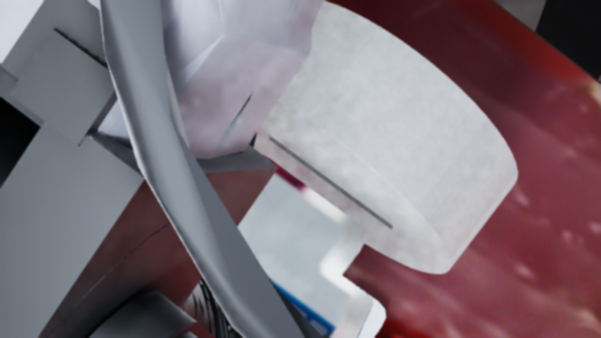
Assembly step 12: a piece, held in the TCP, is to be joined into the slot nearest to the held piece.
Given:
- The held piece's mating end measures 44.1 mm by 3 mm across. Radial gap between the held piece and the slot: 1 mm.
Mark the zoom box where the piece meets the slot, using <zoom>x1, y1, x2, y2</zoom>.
<zoom>180, 10, 420, 250</zoom>
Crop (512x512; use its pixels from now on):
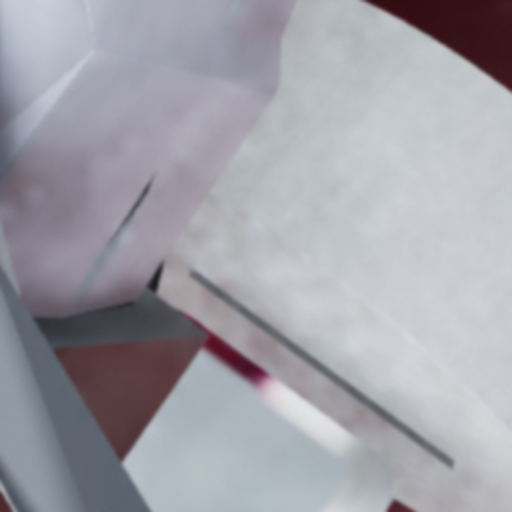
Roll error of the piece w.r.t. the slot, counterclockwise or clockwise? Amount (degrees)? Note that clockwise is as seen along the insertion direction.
counterclockwise, 1.8°
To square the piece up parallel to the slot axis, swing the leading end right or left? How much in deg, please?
right, 1.4°
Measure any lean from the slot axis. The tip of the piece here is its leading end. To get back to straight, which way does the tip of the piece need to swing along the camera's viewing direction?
Away from the camera
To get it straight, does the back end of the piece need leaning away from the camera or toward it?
Toward the camera
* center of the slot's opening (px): (319, 367)
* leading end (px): (282, 383)
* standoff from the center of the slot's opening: 5.3 mm
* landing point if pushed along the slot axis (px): (305, 354)
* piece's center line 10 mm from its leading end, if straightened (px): (237, 439)
